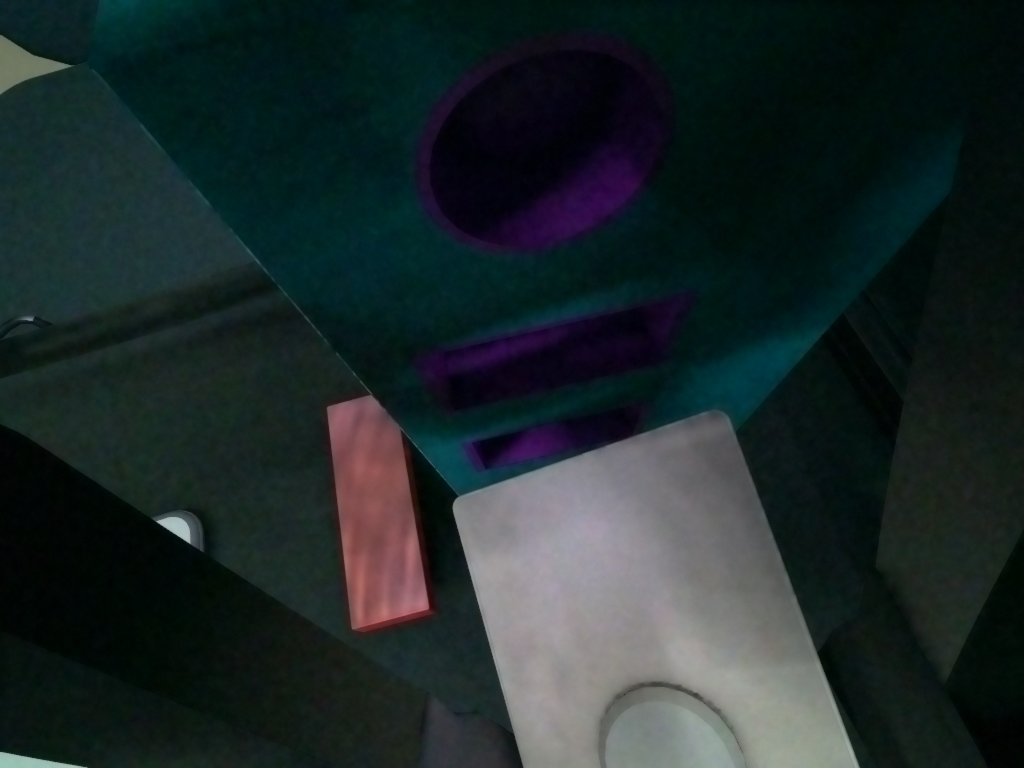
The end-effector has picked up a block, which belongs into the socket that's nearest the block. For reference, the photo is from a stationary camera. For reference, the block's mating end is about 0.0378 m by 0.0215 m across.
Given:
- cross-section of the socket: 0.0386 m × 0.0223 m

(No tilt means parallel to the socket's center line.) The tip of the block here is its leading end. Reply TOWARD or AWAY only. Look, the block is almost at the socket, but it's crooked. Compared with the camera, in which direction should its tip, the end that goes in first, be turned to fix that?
AWAY
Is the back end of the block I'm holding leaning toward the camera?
No.
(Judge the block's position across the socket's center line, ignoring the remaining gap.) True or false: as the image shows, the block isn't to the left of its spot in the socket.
True
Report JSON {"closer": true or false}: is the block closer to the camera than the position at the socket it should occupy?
{"closer": true}
